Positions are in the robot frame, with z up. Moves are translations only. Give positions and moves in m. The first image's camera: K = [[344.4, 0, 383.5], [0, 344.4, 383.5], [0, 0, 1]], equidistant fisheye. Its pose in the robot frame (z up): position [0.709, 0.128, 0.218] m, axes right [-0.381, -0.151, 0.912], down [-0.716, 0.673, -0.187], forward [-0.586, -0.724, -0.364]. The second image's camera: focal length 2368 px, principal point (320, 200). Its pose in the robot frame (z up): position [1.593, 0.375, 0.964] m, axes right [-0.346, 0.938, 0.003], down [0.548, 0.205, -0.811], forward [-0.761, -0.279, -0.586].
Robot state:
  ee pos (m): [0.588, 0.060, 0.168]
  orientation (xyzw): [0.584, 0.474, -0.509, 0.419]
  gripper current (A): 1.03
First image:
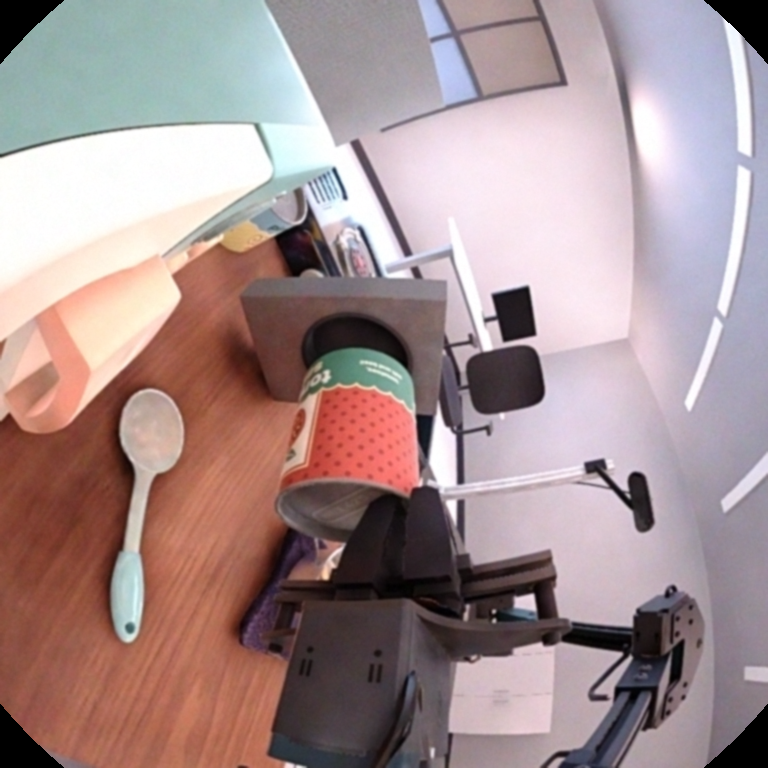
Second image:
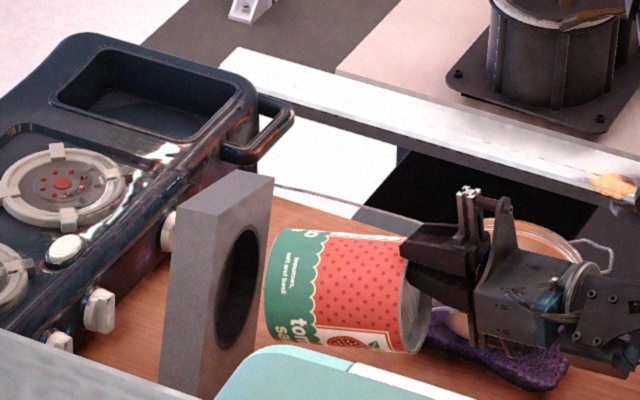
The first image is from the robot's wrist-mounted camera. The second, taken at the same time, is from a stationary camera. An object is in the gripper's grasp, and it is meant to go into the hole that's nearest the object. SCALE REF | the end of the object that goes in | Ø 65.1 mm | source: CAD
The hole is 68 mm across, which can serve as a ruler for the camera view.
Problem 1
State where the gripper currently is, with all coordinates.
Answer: [0.588, 0.060, 0.168]
